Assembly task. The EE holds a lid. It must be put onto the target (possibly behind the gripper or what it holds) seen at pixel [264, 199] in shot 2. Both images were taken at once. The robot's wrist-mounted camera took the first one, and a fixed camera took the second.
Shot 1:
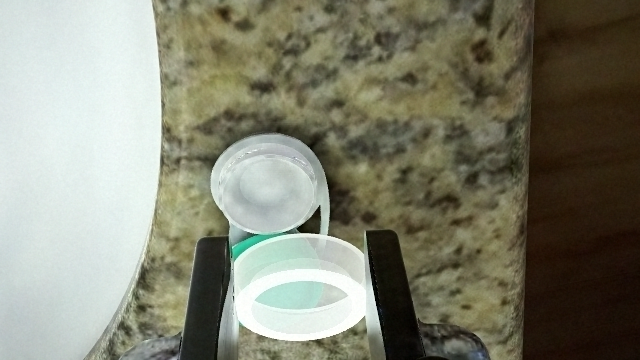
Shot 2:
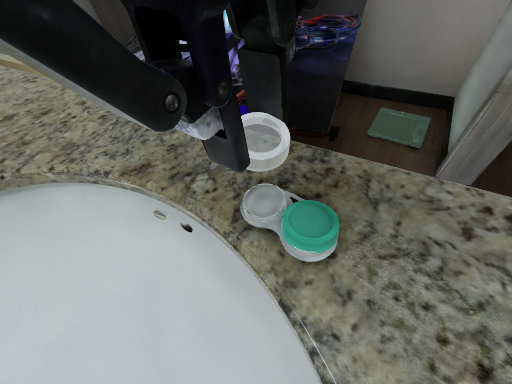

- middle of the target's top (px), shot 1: [268, 196]
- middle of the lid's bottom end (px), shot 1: [300, 275]
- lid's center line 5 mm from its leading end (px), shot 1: [301, 293]
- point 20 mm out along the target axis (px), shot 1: [272, 243]
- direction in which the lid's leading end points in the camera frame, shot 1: [-0.06, -0.75, 0.66]
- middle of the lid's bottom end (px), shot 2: [258, 145]
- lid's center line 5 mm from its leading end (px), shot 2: [258, 139]
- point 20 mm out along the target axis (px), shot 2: [261, 177]
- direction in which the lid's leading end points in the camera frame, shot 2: [-0.06, 0.47, 0.88]
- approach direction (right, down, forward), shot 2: [0.10, 0.62, 0.77]
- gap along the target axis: 36.9 mm
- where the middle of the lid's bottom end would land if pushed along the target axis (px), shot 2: [263, 190]
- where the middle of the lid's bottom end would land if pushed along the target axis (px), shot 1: [288, 182]

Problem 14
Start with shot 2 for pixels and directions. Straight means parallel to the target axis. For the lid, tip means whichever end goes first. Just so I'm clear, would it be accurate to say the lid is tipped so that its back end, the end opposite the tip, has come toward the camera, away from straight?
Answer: Yes

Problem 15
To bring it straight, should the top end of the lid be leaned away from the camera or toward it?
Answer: Lean it 12 degrees away from the camera.

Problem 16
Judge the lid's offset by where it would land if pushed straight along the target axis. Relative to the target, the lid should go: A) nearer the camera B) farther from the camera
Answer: A

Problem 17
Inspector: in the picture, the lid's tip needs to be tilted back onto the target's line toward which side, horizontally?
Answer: Right

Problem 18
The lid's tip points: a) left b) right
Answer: a

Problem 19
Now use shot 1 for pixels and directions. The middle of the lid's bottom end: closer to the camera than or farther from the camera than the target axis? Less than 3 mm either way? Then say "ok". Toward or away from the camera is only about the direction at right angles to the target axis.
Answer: closer

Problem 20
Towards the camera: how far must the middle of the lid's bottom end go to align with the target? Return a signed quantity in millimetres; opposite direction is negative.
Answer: -4.0
